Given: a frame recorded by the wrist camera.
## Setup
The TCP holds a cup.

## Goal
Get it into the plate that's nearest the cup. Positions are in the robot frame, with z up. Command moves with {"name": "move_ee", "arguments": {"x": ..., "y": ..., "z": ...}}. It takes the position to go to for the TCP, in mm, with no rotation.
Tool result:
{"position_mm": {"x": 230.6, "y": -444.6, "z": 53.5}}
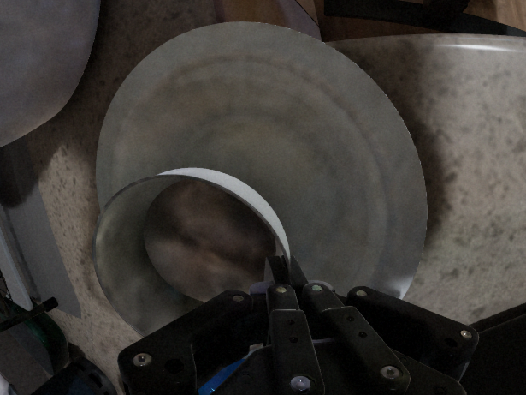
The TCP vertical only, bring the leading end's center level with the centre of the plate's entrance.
{"name": "move_ee", "arguments": {"x": 230.6, "y": -444.6, "z": 41.9}}

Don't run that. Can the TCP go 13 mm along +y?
{"name": "move_ee", "arguments": {"x": 230.6, "y": -431.6, "z": 53.5}}
